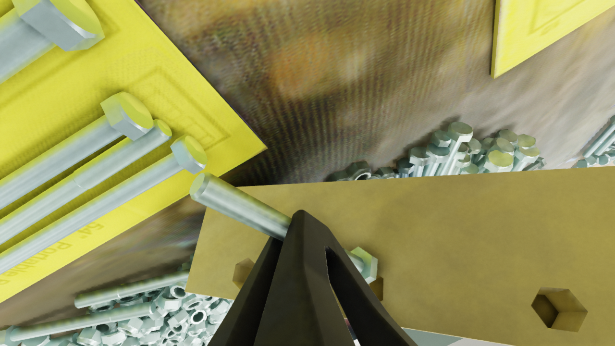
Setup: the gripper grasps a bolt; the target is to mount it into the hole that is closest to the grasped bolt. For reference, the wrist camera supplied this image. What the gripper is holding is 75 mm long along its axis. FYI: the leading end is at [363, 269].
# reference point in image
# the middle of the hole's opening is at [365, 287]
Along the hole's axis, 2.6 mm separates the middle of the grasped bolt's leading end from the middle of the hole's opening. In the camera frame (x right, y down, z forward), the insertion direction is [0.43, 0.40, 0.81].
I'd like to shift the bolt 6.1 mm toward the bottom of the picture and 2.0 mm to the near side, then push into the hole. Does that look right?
No. Swing the bolt's rear end 3° toward the bottom of the picture and 18° to the near side, pivoting on its leading end. Then make that move, and push it straight in.
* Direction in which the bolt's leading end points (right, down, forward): [0.65, 0.47, 0.60]
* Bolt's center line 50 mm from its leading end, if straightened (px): [309, 244]
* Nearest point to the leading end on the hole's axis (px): [363, 286]
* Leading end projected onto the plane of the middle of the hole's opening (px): [365, 270]
